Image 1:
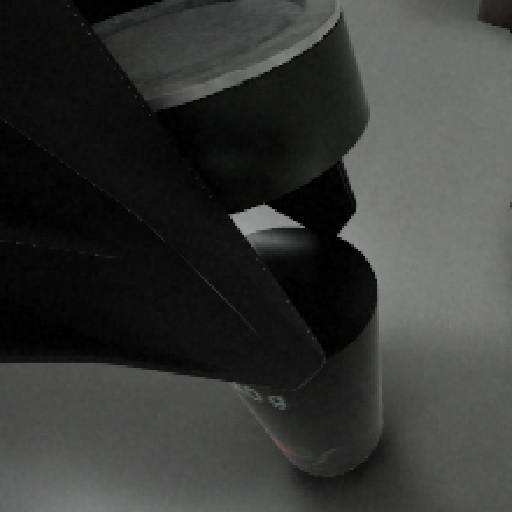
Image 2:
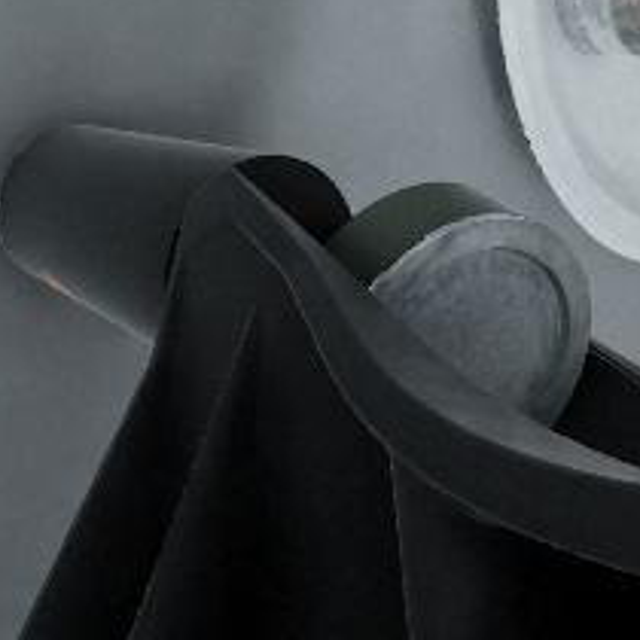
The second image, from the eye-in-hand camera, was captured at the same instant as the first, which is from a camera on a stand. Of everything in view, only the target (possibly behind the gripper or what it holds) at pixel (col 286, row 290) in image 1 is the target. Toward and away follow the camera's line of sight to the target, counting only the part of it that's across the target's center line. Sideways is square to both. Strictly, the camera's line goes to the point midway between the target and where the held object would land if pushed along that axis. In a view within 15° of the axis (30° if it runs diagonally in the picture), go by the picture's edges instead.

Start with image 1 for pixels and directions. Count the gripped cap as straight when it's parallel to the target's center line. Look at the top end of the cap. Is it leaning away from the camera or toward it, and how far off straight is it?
Away from the camera, 11 degrees
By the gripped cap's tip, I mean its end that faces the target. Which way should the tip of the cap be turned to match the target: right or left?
Left
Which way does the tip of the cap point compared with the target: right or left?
Right
